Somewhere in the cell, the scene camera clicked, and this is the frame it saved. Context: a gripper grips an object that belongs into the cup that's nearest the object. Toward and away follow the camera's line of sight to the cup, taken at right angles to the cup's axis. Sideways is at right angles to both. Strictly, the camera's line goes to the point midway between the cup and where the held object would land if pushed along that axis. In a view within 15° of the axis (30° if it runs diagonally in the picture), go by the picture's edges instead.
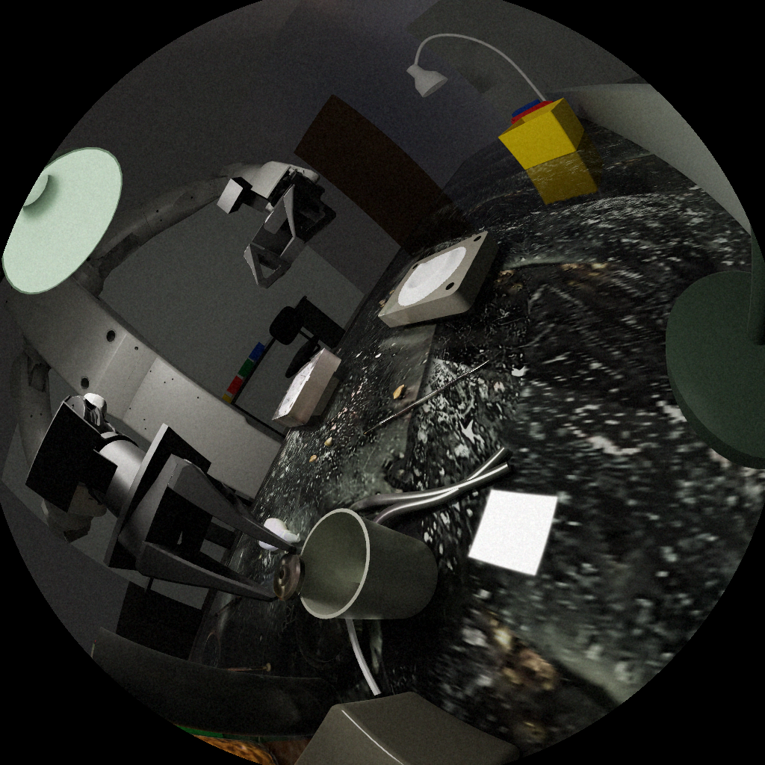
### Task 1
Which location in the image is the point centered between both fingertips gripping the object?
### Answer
(284, 574)
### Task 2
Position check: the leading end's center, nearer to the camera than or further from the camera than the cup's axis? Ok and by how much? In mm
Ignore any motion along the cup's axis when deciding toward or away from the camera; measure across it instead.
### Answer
further, 31.1 mm
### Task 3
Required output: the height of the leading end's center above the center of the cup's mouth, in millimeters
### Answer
0.5 mm
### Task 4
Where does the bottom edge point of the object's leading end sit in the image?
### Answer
(286, 601)
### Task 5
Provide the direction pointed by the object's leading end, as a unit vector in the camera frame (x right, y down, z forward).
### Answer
[0.71, 0.55, 0.44]
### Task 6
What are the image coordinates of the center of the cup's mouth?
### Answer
(328, 562)
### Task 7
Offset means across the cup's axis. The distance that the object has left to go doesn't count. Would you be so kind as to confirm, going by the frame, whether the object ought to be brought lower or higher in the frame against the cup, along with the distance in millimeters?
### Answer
Higher, 13.8 mm
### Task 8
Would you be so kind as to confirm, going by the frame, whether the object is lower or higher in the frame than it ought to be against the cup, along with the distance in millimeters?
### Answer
Lower, 13.8 mm
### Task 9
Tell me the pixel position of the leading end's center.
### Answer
(292, 577)
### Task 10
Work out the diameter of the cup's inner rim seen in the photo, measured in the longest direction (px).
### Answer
105 px
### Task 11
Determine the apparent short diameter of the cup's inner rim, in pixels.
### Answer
64 px
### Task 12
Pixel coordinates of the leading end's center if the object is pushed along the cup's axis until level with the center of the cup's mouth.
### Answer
(293, 577)
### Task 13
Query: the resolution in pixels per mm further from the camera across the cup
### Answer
1.1
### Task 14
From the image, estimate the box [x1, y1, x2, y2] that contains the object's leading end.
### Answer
[280, 553, 306, 602]
